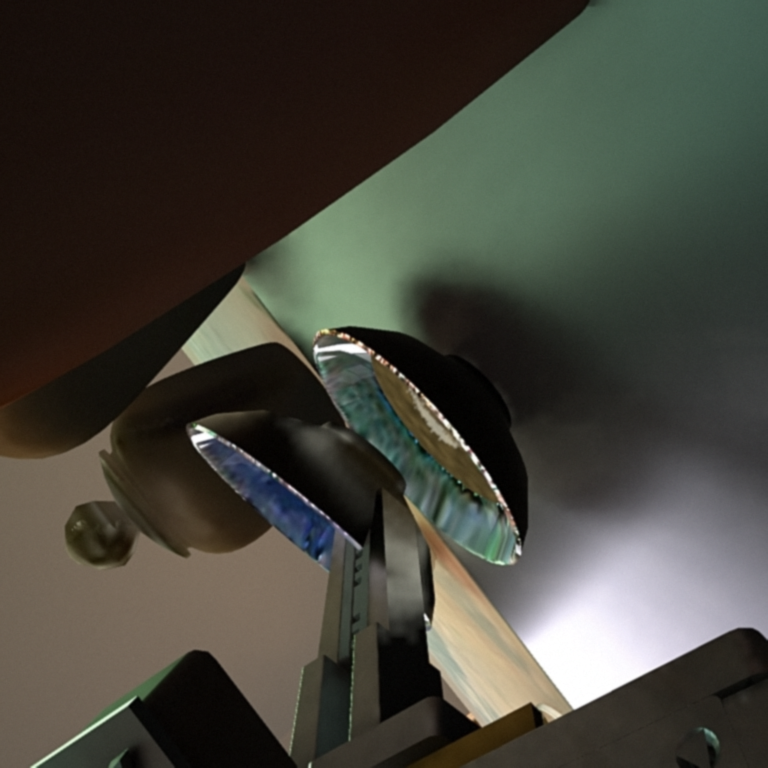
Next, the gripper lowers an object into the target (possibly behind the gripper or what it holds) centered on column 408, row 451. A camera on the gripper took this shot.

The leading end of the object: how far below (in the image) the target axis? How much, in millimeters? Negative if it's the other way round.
-6.9
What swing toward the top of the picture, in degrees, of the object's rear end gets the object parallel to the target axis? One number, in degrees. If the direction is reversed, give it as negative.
+9.7
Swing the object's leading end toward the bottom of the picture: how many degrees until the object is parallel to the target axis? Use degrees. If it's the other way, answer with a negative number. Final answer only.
+9.7
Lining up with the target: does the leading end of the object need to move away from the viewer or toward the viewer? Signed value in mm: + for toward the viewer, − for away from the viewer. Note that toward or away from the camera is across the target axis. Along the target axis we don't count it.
+0.6
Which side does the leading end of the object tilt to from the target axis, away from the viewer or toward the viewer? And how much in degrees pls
away, 1.6°
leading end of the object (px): (365,456)
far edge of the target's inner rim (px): (384,470)
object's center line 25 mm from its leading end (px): (308,524)
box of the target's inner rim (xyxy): [316, 337, 513, 560]
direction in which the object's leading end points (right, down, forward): [0.61, -0.72, 0.32]
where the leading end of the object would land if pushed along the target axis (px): (392,433)
